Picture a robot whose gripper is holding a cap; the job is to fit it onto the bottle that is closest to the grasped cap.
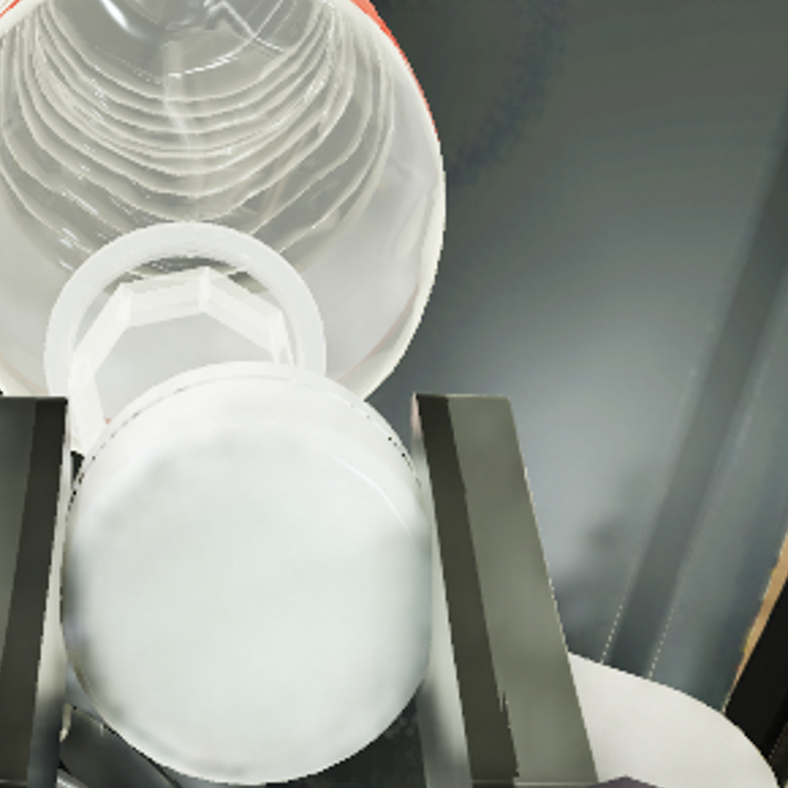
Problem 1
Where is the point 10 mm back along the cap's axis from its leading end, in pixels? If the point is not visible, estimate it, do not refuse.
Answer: (247, 595)
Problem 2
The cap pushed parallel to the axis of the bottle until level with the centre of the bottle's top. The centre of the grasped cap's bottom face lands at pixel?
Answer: (238, 351)
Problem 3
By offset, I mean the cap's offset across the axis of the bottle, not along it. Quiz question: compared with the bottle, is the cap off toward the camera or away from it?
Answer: Toward it
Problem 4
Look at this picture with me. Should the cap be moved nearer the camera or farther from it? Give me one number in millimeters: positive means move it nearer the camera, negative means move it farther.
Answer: -6.0 mm
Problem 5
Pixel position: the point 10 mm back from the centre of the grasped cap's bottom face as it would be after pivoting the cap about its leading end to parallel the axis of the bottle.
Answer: (248, 614)
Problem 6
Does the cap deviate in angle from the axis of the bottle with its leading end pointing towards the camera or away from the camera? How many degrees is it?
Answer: 8° away
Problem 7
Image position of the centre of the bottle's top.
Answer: (186, 409)
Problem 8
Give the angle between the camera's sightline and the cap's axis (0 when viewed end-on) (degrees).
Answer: 24
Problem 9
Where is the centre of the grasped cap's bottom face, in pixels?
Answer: (245, 535)
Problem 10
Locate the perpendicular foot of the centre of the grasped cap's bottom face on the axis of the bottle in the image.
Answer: (181, 605)
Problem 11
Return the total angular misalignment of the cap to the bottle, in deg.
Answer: 8
